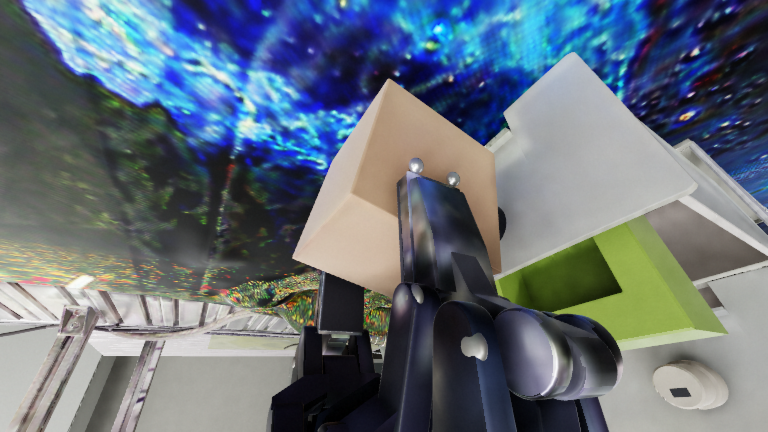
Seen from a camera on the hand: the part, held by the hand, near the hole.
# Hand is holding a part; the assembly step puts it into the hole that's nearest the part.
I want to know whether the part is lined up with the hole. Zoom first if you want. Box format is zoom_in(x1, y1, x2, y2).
zoom_in(260, 2, 690, 432)
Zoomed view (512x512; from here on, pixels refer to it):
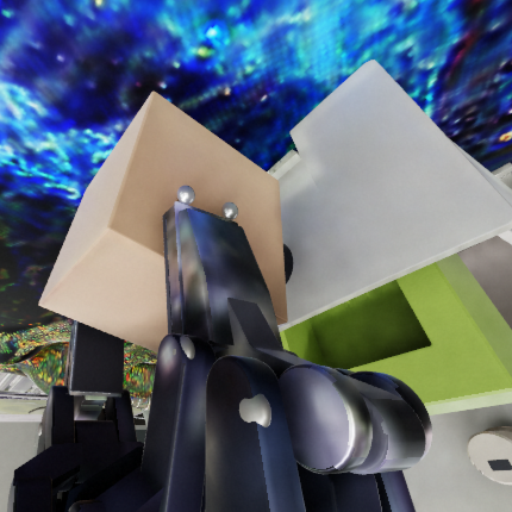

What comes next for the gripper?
Swing the part's rear end 11 deg down in the image and 7 deg towards the camera, pivoting on its leading end. Turn it 6 deg counterclockwise, as seen from its rear end. Then guide it straight in.
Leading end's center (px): (223, 273)
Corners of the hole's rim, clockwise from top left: (267, 277), (362, 220), (432, 345), (299, 383)
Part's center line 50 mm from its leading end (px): (115, 214)
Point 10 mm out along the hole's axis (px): (318, 300)
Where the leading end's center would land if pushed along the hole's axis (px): (329, 303)
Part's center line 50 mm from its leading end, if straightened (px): (110, 241)
